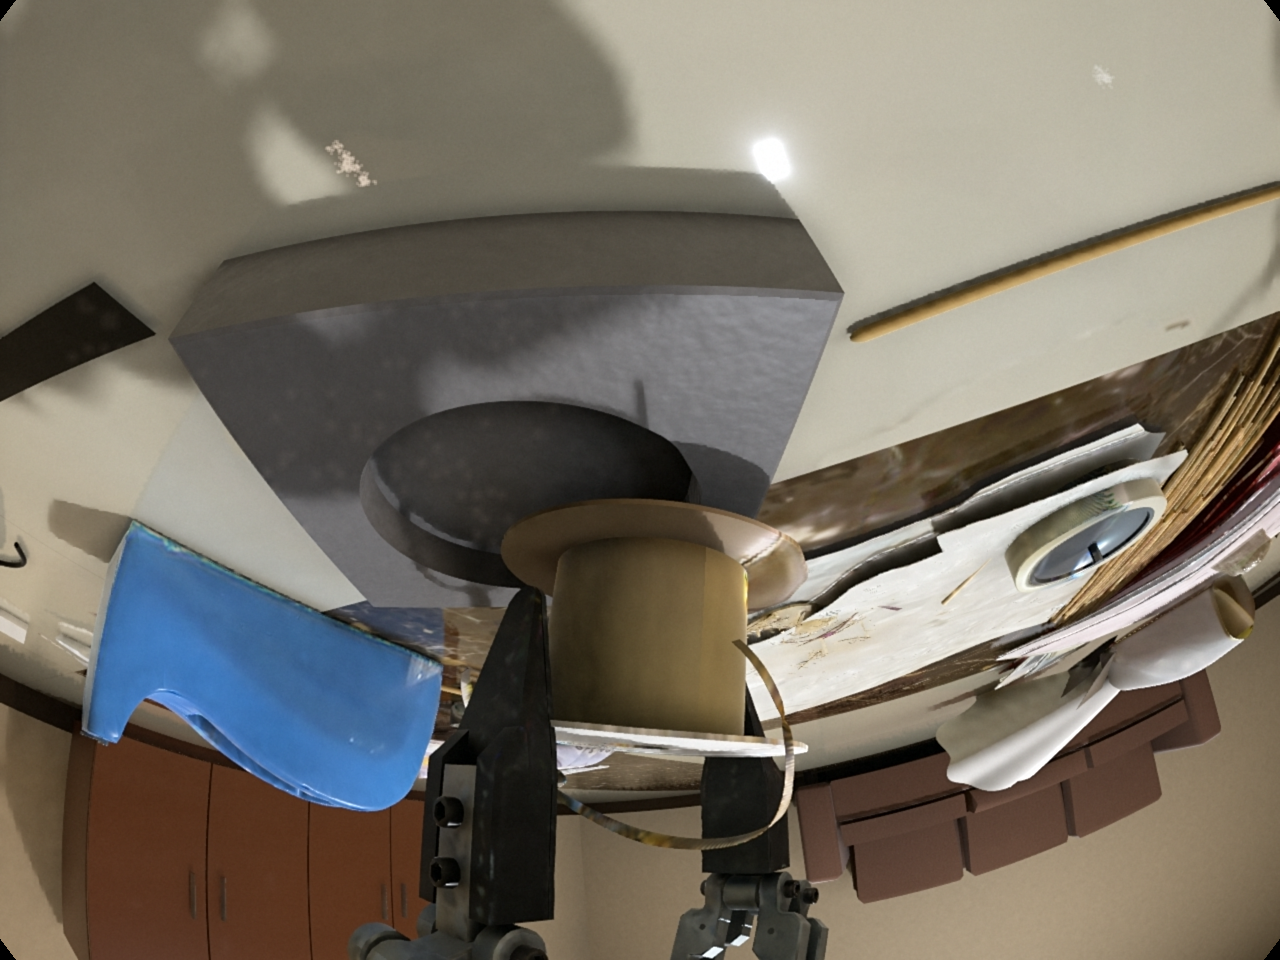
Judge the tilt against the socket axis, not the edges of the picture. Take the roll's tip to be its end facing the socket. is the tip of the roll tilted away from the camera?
no
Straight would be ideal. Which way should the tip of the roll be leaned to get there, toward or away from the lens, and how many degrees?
Away from the lens, 5°
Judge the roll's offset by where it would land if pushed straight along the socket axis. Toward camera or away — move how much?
14.5 mm toward the camera.
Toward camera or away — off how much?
14.5 mm away from the camera.
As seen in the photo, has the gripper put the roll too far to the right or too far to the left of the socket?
It has put it too far to the right.
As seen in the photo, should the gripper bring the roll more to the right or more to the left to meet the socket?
It should bring it more to the left.
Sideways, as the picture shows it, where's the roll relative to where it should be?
Too far right
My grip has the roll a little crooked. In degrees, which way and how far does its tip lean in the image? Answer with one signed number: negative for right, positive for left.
-10°
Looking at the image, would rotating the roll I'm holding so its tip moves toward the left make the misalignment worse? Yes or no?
No
